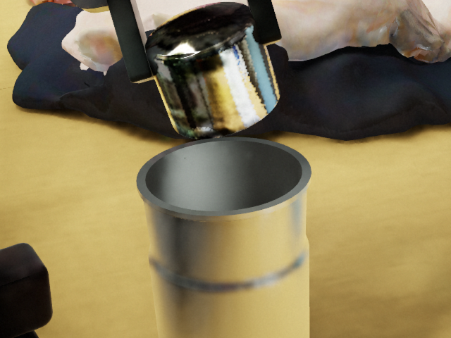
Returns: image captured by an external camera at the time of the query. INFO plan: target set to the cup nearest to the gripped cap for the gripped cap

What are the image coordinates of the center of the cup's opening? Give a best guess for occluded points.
(223, 176)
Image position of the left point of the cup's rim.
(145, 181)
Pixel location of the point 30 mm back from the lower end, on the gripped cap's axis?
(197, 28)
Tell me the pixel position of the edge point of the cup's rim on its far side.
(221, 143)
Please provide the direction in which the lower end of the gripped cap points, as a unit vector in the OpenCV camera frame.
[0.30, 0.81, 0.50]
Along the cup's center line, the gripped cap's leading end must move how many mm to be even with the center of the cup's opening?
19 mm
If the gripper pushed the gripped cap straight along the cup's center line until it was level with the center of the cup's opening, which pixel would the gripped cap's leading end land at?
(229, 160)
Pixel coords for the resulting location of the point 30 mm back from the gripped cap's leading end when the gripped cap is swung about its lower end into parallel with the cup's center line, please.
(220, 21)
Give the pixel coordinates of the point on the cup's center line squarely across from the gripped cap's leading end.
(220, 122)
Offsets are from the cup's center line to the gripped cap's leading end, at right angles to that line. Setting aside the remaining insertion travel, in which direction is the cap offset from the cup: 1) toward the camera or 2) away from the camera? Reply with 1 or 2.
2
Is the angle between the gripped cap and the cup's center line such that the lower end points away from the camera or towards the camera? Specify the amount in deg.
away, 5°
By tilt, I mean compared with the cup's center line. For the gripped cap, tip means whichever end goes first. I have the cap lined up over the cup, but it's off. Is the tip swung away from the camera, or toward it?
Away from the camera.
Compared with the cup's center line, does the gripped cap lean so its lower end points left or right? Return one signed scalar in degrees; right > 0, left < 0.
+14
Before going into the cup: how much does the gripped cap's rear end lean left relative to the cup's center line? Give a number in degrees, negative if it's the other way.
+14
